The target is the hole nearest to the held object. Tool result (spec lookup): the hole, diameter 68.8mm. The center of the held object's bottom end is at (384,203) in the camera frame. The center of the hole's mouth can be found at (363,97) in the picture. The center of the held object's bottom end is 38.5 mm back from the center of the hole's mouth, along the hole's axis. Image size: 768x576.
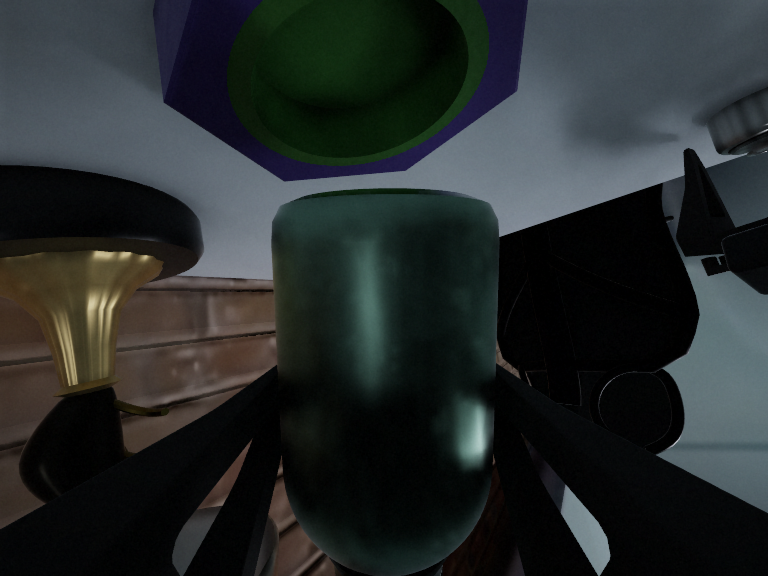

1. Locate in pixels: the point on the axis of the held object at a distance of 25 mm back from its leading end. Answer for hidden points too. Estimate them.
(385,286)

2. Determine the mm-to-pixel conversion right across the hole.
3.1

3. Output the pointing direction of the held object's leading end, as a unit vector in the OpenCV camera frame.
[-0.01, -0.99, -0.12]

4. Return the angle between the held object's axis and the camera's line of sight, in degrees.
83

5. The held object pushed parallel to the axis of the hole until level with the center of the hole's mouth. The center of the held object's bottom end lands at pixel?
(359,91)

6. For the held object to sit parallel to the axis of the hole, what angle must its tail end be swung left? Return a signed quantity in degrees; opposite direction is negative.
-12

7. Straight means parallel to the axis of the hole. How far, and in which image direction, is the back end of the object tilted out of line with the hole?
12° to the left

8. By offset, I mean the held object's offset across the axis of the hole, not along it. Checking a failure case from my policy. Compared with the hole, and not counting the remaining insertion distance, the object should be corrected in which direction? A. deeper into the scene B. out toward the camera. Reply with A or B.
A

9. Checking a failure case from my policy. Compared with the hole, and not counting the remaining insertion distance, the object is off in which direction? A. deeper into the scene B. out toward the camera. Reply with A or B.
B

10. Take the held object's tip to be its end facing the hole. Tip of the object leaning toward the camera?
Yes

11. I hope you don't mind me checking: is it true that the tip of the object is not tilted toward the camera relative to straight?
No
